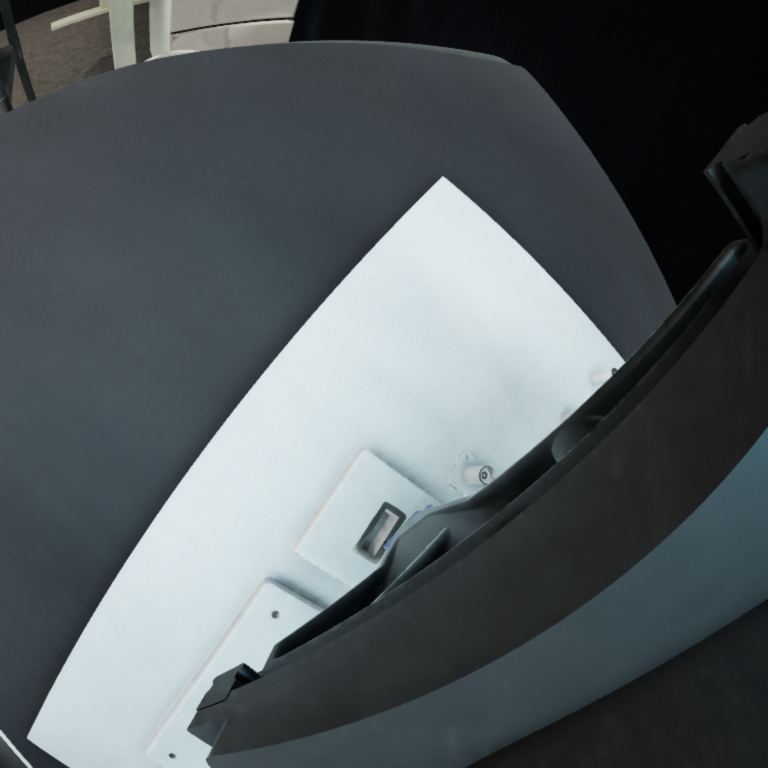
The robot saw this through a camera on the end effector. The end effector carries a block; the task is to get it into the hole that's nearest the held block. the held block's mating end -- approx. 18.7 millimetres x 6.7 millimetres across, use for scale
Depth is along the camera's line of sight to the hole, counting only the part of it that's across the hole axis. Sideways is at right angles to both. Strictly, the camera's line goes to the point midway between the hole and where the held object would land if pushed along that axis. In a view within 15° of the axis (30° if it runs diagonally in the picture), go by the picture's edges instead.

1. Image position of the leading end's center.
(405, 534)
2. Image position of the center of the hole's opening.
(380, 532)
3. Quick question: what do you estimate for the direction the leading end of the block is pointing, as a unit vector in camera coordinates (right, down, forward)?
[-0.36, 0.30, 0.88]
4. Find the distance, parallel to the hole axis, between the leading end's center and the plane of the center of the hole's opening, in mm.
17.2 mm
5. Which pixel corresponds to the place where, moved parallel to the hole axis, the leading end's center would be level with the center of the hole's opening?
(387, 528)
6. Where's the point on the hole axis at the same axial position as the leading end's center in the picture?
(397, 540)
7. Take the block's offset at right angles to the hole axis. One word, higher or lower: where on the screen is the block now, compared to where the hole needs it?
higher
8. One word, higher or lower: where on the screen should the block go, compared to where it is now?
lower
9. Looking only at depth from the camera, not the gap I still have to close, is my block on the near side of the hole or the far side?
It's on the far side.
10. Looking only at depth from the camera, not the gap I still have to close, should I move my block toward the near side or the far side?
Toward the near side.
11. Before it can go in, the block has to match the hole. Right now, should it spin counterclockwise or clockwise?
counterclockwise
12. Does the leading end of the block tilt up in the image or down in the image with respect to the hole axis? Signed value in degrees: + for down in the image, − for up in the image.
5.7
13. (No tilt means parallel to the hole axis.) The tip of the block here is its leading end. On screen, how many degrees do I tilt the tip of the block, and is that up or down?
5.7°, up
